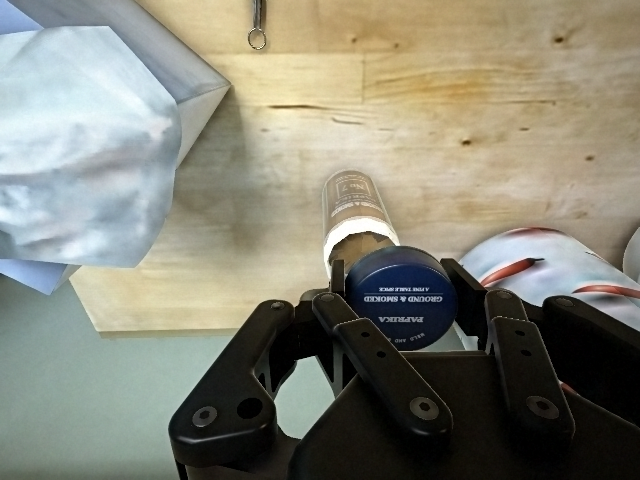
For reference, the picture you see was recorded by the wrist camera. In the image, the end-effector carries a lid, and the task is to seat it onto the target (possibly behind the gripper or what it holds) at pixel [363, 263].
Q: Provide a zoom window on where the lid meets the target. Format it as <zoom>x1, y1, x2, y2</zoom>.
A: <zoom>310, 150, 500, 340</zoom>
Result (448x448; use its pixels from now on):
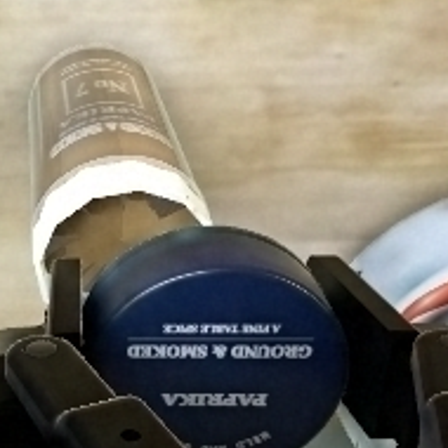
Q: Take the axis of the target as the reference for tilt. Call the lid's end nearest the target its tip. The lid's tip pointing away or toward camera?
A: away
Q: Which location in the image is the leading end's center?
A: (200, 335)
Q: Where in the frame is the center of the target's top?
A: (127, 266)
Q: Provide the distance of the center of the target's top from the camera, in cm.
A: 18.6 cm
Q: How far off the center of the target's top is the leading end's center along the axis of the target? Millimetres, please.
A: 29.0 mm
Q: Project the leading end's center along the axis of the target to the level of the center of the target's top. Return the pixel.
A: (174, 257)
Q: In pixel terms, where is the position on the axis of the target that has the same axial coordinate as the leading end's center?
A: (145, 344)
